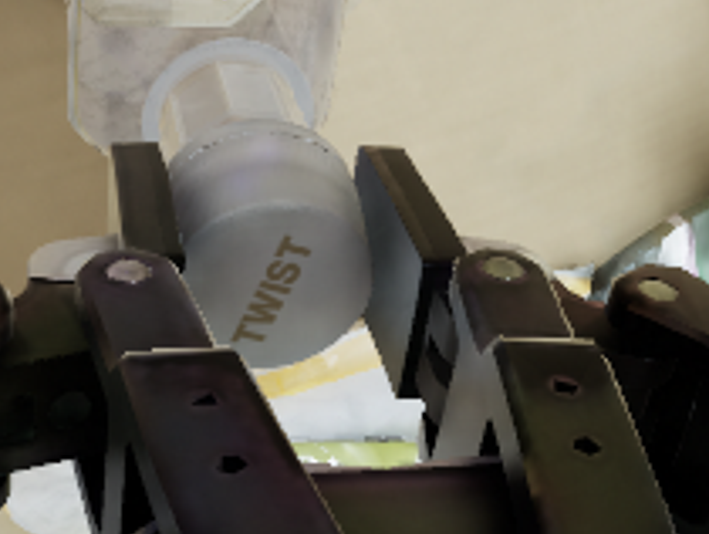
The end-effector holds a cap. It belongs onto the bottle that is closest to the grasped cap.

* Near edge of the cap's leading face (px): [227, 122]
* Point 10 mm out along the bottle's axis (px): [252, 207]

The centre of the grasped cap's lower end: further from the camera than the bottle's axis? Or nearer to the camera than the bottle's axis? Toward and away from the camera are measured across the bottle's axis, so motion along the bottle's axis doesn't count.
Nearer
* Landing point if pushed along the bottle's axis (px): [236, 152]
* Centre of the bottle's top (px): [243, 176]
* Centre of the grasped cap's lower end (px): [252, 209]

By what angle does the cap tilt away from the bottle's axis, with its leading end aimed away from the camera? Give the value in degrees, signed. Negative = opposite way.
0
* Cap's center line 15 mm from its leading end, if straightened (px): [268, 265]

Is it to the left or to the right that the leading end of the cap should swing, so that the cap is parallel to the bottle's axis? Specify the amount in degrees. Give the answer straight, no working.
Left, 1°
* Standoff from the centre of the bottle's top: 17.9 mm
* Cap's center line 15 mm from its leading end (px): [266, 266]
